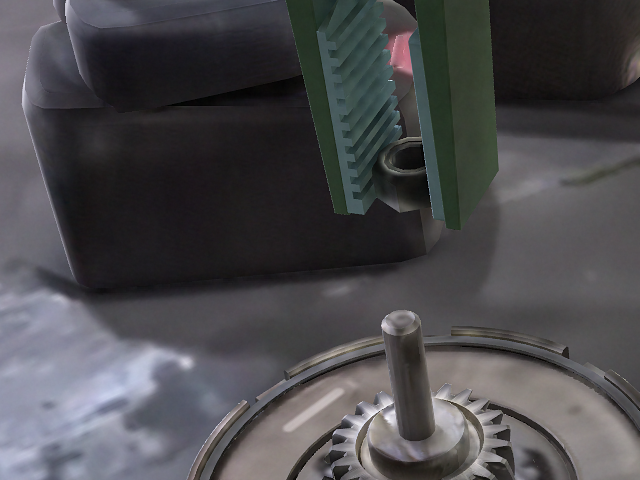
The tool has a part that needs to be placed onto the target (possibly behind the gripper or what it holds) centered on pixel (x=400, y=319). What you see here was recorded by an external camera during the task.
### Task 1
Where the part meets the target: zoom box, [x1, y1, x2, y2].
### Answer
[320, 140, 600, 420]
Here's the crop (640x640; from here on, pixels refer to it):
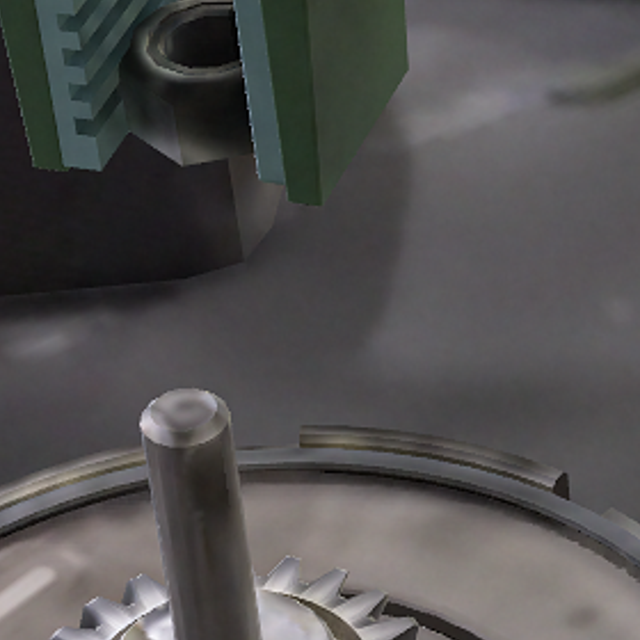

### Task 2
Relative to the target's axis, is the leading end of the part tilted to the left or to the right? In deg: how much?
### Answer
right, 0.7°

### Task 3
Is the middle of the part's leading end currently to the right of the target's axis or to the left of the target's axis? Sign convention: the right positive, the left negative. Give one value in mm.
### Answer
+8.0

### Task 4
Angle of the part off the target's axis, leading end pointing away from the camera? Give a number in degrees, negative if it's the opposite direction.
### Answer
-0.8

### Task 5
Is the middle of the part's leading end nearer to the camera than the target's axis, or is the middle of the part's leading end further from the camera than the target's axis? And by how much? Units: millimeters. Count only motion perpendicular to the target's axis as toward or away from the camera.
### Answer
further, 3.5 mm

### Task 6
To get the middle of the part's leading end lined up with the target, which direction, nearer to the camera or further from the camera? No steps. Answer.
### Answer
nearer
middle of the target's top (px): x=183, y=409
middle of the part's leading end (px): x=220, y=108
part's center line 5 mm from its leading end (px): x=214, y=66
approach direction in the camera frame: [0.14, 0.79, 0.59]
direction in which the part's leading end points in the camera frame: [0.15, 0.80, 0.58]
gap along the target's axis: 33.9 mm
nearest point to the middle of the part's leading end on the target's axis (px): x=142, y=141
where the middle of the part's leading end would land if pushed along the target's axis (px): x=257, y=377
